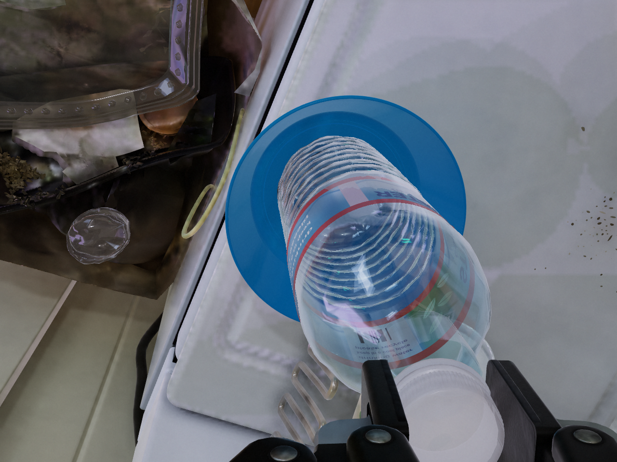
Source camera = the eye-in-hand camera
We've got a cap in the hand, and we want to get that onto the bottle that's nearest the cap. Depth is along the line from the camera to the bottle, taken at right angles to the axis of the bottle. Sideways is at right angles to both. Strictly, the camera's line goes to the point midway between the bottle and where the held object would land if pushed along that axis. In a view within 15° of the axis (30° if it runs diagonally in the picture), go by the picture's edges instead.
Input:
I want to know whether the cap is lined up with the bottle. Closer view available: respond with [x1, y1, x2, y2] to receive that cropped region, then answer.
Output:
[340, 262, 540, 462]
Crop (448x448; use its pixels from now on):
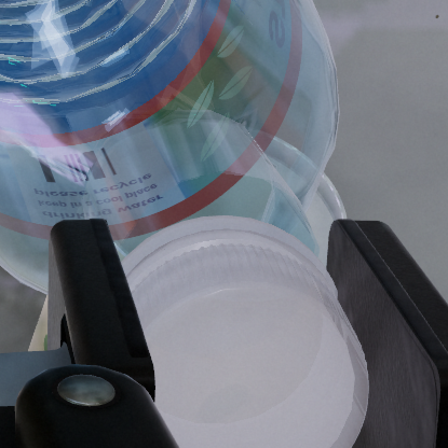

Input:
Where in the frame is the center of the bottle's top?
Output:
[216, 267]

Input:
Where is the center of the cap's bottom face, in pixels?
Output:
[218, 330]

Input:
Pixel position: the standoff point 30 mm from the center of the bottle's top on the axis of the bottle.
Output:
[310, 434]

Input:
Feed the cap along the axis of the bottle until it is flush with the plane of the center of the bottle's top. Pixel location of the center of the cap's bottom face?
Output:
[209, 313]

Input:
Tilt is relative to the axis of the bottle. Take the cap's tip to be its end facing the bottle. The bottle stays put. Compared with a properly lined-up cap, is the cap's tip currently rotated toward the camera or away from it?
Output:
The tip is rotated 9° away from the camera.

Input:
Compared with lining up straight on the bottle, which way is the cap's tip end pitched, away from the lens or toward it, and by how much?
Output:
Away from the lens, 9°

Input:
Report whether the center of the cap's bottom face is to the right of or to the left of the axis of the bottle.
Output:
Left

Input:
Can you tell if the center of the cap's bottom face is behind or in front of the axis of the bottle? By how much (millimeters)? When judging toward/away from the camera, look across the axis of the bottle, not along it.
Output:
Behind, 5.3 mm

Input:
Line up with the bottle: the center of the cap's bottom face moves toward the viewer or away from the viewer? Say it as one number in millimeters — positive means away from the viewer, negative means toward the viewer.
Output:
-5.3

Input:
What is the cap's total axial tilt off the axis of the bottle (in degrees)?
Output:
9°
